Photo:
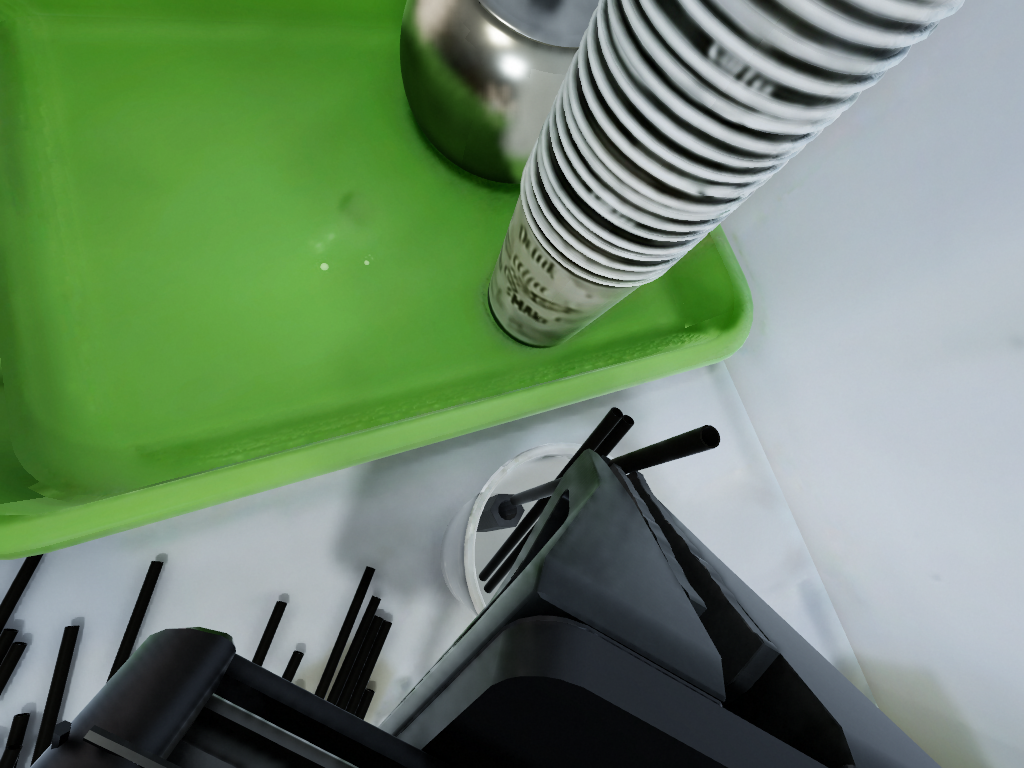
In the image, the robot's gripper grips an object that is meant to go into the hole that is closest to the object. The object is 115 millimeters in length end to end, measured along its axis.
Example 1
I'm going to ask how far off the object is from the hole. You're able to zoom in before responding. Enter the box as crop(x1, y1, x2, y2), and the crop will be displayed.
crop(460, 450, 560, 550)
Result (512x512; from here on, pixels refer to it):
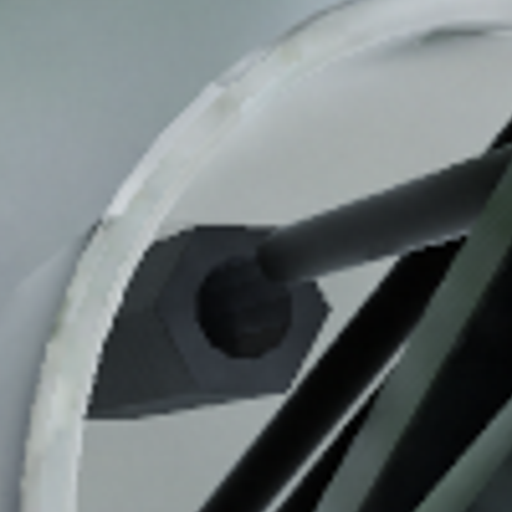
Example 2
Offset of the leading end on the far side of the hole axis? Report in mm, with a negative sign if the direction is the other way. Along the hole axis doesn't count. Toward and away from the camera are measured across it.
3.4
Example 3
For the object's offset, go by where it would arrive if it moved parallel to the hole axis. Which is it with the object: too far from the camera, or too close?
Too far from the camera, 3.4 mm.
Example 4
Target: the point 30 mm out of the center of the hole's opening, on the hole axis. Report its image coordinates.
(379, 269)
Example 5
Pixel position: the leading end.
(284, 257)
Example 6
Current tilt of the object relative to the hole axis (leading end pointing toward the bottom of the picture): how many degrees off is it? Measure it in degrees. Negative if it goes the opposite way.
0
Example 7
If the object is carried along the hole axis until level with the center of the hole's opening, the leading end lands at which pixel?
(276, 259)
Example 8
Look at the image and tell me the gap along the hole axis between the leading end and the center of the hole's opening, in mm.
2.1
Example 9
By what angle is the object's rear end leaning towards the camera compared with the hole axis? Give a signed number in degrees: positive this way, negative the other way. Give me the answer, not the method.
0
